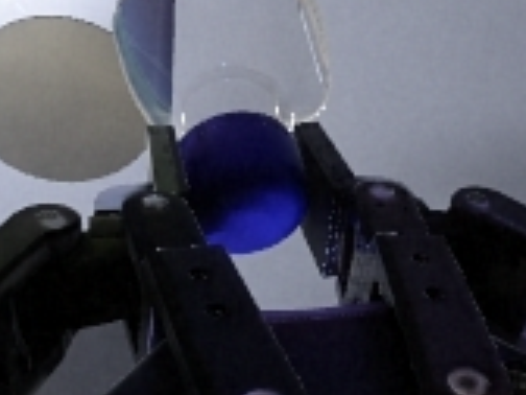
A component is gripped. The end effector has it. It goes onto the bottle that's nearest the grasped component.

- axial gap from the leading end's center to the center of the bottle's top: 14.6 mm
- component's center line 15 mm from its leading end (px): [243, 205]
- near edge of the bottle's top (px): [227, 78]
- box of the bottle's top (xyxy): [173, 79, 288, 171]
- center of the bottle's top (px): [231, 127]
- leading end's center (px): [234, 159]
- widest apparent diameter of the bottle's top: 115 px
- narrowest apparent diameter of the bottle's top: 91 px
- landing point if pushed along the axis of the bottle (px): [231, 122]
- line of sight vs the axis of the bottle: 38°
